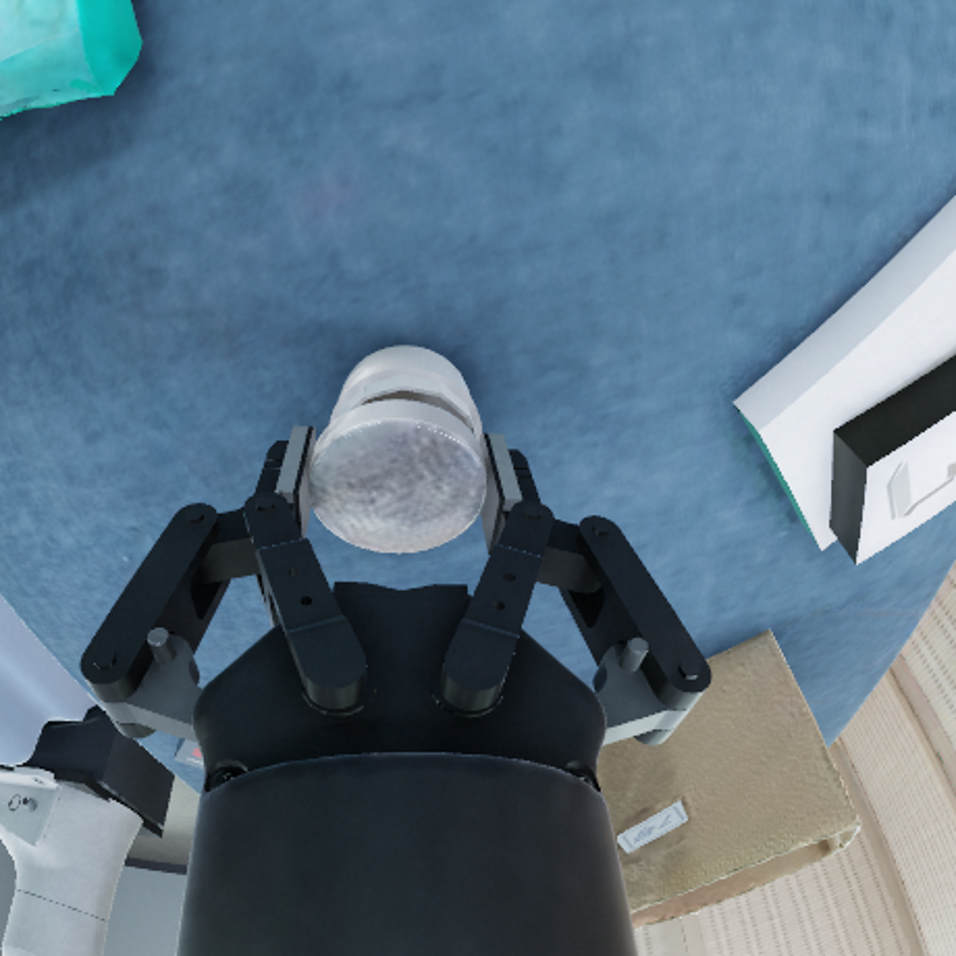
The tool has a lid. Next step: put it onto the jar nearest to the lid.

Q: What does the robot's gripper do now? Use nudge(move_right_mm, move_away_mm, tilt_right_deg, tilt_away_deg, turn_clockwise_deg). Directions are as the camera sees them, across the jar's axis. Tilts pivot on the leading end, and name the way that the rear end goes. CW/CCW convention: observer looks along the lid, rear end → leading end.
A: nudge(2.7, 0.4, 0, -4, 0)
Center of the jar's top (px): x=405, y=450
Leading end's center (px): x=397, y=470
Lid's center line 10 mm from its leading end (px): x=397, y=491
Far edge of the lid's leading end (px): x=398, y=530
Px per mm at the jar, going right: 2.9
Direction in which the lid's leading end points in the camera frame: [-0.02, -0.62, 0.78]
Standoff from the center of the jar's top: 11.9 mm
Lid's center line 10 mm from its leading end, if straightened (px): x=397, y=489
